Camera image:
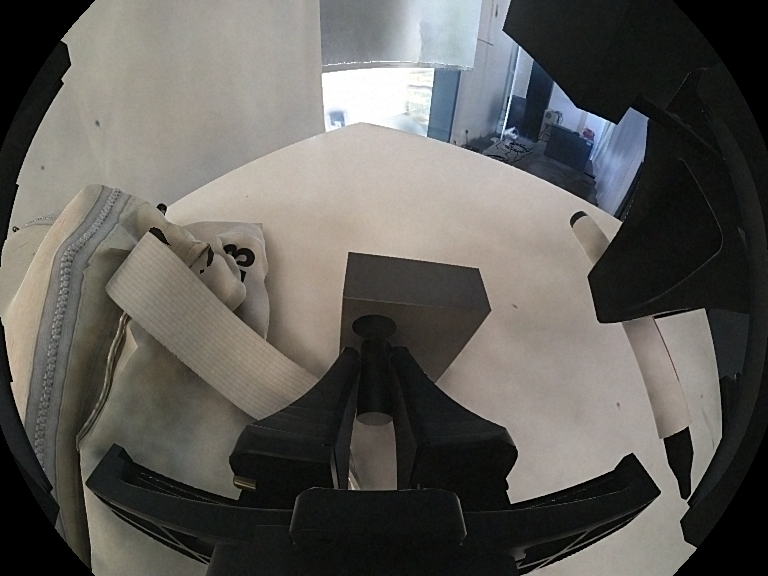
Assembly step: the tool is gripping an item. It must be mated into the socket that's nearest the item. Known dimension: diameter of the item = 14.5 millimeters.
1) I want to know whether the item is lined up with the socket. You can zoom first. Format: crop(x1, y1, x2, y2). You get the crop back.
crop(310, 300, 500, 490)
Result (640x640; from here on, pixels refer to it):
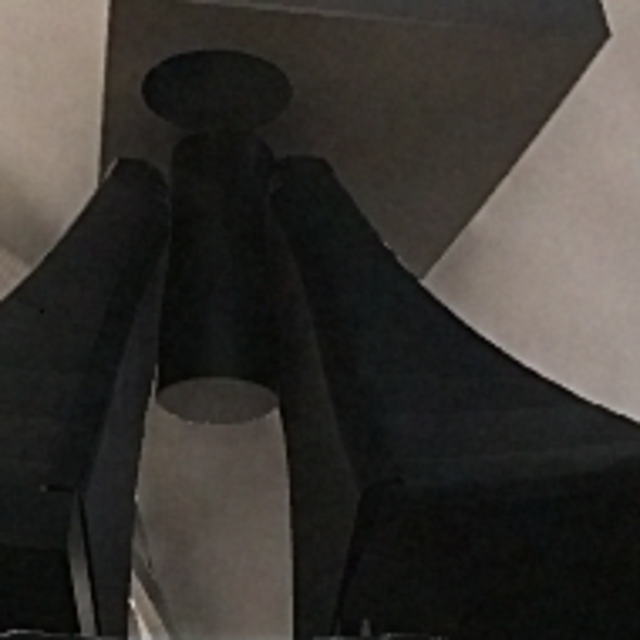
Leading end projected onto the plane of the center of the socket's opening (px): [222, 139]
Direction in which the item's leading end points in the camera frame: [0.00, -0.64, 0.77]
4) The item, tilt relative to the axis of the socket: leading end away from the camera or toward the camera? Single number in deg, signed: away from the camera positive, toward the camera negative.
9
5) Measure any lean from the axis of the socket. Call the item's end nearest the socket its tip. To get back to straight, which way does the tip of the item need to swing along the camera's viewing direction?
Toward the camera
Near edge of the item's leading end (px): [223, 127]
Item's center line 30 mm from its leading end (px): [218, 360]
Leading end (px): [222, 161]
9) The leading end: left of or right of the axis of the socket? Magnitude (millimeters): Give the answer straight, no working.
Right, 1 mm
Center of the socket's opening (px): [216, 93]
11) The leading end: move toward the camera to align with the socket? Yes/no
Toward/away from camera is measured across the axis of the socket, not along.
Yes
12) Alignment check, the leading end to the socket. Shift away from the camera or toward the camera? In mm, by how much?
Toward, 11 mm
